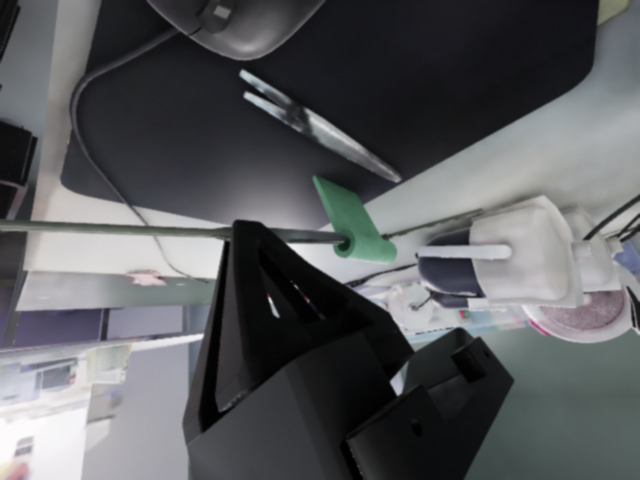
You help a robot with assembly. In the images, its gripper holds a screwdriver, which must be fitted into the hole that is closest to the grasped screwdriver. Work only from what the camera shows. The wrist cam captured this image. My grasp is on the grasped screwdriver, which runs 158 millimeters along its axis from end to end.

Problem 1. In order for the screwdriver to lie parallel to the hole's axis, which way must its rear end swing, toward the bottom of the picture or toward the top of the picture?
Up

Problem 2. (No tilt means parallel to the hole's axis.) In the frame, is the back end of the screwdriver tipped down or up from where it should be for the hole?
down

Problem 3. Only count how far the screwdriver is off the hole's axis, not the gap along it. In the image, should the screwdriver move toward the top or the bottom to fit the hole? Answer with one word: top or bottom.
bottom

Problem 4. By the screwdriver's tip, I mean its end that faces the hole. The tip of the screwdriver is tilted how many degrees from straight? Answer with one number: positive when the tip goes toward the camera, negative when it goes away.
-2°

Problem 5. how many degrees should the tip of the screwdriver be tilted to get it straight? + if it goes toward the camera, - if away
+2°
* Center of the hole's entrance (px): (343, 243)
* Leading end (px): (342, 238)
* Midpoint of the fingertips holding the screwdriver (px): (242, 228)
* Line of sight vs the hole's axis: 39°
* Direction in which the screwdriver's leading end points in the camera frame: [0.69, 0.02, 0.73]
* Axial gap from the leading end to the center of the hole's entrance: 1.9 mm
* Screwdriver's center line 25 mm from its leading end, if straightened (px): (317, 232)
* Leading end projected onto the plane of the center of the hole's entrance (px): (344, 238)
